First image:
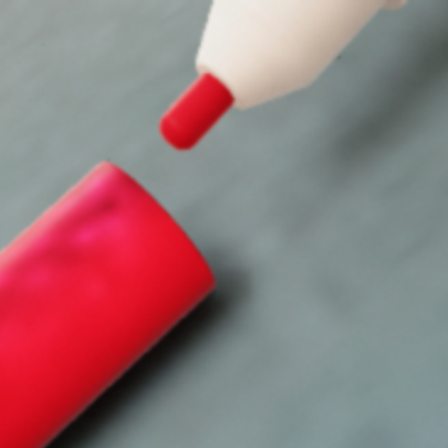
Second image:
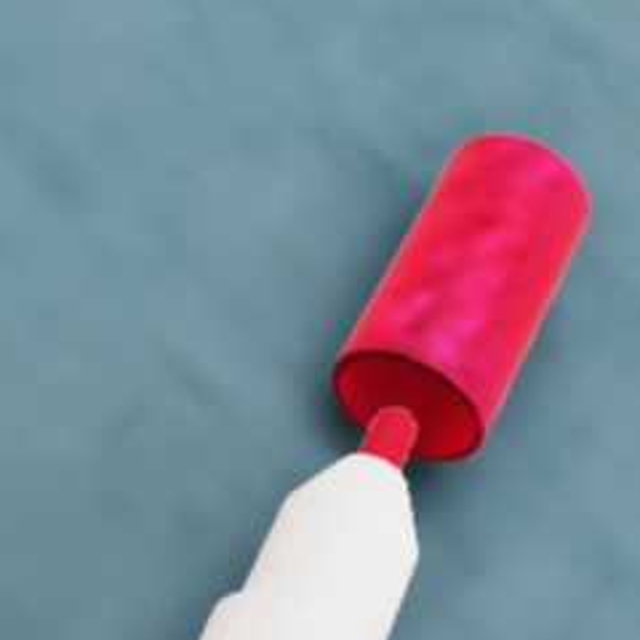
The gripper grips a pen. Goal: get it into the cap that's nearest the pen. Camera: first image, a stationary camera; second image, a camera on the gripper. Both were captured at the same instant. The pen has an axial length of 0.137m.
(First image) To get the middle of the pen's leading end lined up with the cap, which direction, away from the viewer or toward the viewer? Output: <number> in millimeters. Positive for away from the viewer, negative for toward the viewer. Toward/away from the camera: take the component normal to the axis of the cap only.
4.1

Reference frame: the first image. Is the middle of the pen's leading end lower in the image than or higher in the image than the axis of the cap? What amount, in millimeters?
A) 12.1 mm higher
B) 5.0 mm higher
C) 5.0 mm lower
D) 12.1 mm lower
B

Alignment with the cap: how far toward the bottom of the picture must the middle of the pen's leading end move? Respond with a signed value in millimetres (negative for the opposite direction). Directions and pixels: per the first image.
5.0

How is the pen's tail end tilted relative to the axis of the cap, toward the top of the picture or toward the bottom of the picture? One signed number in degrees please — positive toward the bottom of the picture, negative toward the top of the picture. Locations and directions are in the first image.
-5

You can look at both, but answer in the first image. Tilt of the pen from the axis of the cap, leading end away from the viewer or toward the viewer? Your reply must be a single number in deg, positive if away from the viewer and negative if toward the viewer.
-1

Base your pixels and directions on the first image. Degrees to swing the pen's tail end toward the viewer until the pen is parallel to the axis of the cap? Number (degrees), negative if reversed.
1

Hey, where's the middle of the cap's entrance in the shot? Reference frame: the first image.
(159, 223)

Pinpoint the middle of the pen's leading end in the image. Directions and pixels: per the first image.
(168, 142)

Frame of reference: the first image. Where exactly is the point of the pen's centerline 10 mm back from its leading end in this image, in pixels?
(241, 63)

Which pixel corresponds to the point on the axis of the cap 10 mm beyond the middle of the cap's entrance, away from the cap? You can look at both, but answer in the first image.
(237, 152)

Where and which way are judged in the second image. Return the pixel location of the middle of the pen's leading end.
(400, 414)

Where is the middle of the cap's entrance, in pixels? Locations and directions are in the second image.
(405, 408)

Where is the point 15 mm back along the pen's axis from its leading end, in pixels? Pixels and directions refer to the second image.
(341, 552)

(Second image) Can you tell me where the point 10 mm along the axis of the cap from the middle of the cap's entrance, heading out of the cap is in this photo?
(362, 492)

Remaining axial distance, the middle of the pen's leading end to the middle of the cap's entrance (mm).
5.0 mm

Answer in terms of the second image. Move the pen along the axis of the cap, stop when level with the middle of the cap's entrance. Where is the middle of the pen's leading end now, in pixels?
(421, 373)

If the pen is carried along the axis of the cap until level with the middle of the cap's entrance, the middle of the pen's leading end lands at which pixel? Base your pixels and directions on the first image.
(128, 178)

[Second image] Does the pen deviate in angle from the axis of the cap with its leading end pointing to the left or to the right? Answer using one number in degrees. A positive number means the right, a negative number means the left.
-3
